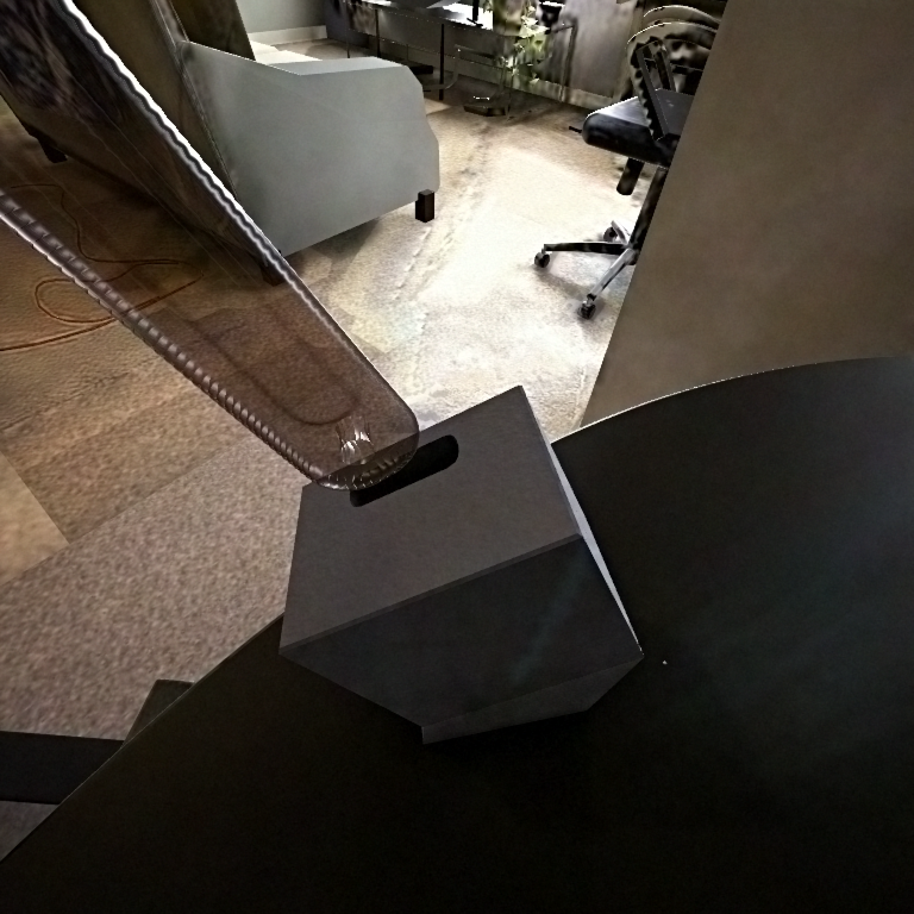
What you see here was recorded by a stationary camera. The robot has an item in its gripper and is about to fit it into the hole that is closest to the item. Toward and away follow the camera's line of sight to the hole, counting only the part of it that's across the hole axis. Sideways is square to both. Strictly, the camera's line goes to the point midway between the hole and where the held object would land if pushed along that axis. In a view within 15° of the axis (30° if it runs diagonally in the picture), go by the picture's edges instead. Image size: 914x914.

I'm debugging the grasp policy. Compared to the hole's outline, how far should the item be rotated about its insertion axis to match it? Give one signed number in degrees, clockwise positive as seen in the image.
7°
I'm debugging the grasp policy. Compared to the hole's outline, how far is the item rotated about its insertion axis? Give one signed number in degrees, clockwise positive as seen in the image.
-7°
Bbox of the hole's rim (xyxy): [348, 430, 461, 511]
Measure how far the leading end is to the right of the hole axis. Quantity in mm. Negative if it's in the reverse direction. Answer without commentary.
-2.2
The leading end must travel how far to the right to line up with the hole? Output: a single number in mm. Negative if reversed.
+2.2
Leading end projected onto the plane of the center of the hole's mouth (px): [395, 479]
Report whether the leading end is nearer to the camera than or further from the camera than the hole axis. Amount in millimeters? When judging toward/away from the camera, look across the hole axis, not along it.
Nearer, 0.6 mm
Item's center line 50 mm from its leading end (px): [167, 250]
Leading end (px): [386, 470]
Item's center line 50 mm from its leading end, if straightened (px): [178, 234]
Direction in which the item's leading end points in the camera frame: [0.42, 0.54, 0.73]
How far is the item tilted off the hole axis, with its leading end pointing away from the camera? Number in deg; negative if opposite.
+5
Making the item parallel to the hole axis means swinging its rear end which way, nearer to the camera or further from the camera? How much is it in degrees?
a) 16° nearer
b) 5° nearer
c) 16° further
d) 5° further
d
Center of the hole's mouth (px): [402, 470]
